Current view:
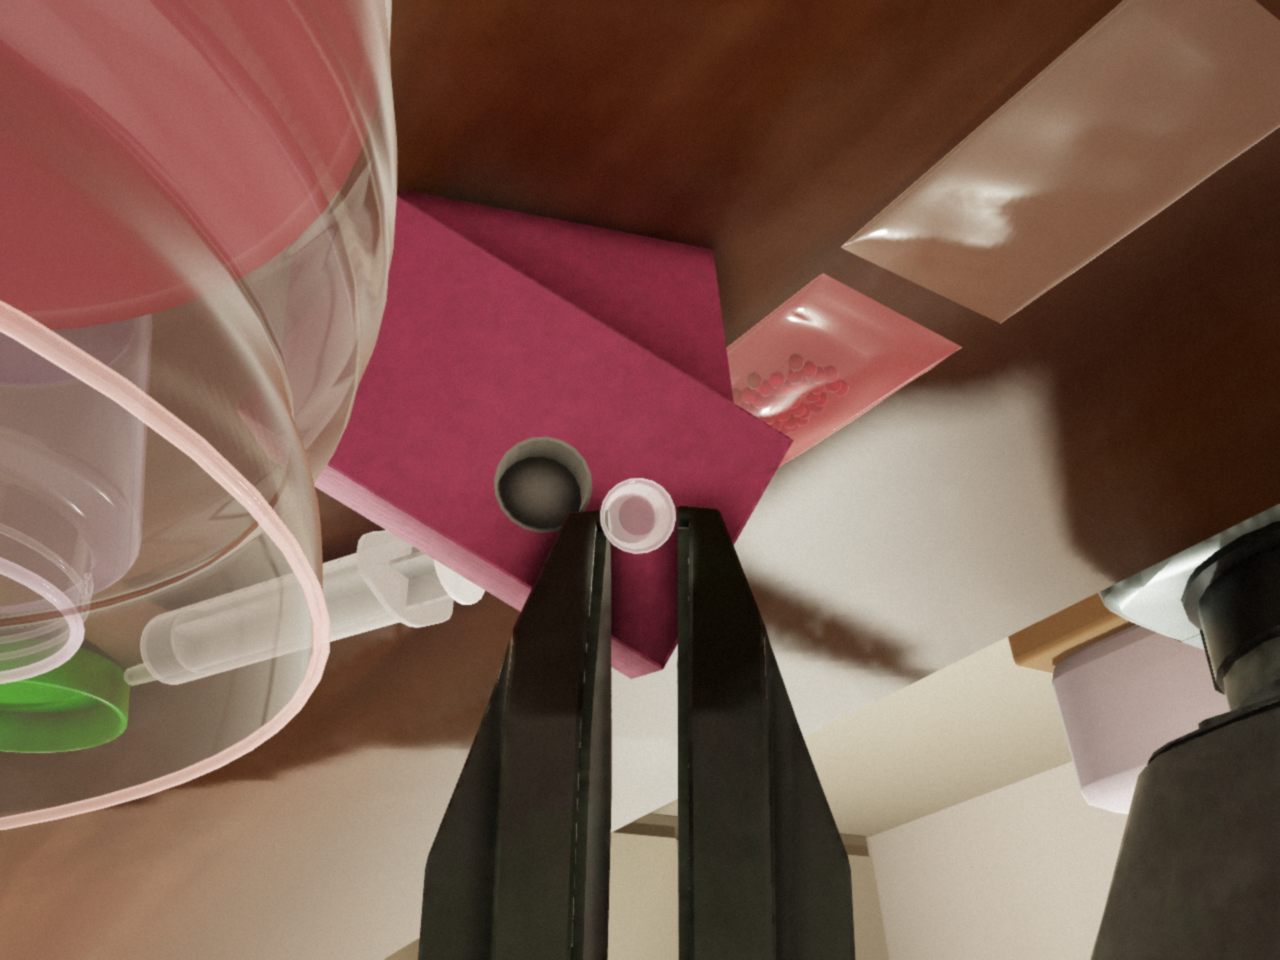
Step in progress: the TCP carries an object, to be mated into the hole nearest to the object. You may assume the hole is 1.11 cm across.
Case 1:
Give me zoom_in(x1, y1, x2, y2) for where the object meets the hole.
zoom_in(410, 340, 810, 740)
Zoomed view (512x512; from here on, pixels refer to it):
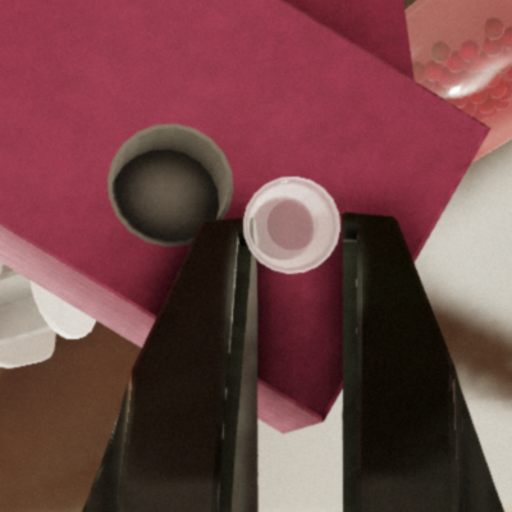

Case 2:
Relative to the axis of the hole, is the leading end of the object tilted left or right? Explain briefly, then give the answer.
Leading end at (282, 228)
10 mm back along its center line: (289, 225)
If it were straight, that would be at (298, 208)
The difference has a component of 9.2 px left
At about 11.15 px/mm, that's 9.2 / 11.15 = 0.8 mm
Its back end leans asin(0.8 / 10) = 5° that way, so its leading end points right
=> right

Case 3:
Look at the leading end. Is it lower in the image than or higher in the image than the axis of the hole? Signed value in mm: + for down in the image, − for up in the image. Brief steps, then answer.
Leading end at (282, 228), hole at (170, 184)
Gap along the axis ≈ 1.6 mm
Pushed straight in, it lands at (279, 231)
Its miss has a component of 43.5 px down in the image
Scale that way ≈ 10.22 px/mm
Offset = 43.5 / 10.22 = 4.3 mm
=> 4.3

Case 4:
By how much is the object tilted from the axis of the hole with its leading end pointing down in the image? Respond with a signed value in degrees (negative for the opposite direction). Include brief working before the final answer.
Leading end at (282, 228)
10 mm back along its center line: (289, 225)
If it were straight, that would be at (298, 208)
The difference has a component of 17.3 px down in the image
At about 11.08 px/mm, that's 17.3 / 11.08 = 1.6 mm
Its back end leans asin(1.6 / 10) = 9° that way, so its leading end points up in the image
=> -9
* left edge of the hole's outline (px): (112, 182)
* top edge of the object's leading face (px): (282, 195)
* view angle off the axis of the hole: 13 degrees
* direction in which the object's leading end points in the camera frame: [-0.07, 0.06, 1.00]
